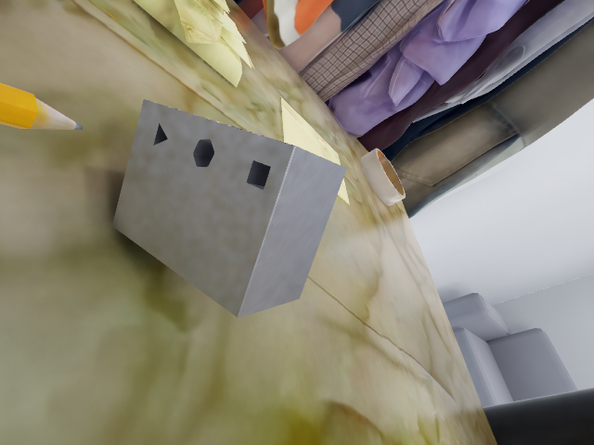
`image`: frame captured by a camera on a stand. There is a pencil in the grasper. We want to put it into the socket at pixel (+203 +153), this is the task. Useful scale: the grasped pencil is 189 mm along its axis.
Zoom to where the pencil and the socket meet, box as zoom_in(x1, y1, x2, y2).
zoom_in(0, 10, 270, 280)
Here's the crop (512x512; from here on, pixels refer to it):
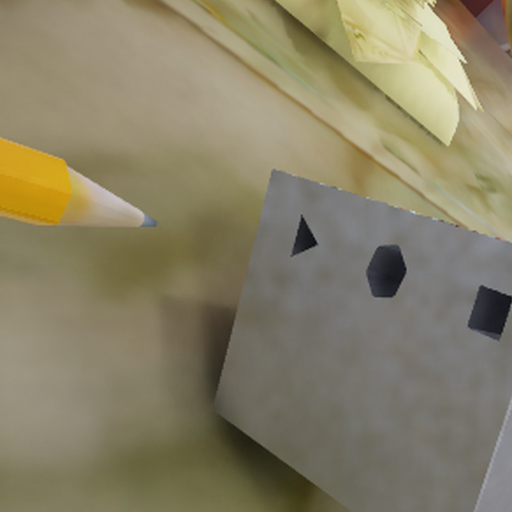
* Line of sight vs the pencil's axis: 59°
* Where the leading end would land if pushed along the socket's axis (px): [343, 272]
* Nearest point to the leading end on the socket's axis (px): [197, 219]
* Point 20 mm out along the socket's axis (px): [265, 238]
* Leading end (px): [155, 223]
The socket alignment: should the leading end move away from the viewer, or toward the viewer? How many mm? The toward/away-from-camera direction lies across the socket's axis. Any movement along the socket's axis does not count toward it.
Toward, 9.8 mm
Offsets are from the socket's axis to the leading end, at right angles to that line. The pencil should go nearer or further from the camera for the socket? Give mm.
Nearer, 9.8 mm.
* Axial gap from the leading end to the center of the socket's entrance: 28.4 mm
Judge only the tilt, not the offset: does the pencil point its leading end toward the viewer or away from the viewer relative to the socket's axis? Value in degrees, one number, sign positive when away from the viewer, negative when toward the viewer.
8
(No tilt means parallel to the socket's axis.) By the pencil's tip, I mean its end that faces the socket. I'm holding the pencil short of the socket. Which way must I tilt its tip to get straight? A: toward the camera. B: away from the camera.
A
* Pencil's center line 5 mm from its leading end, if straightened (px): [109, 211]
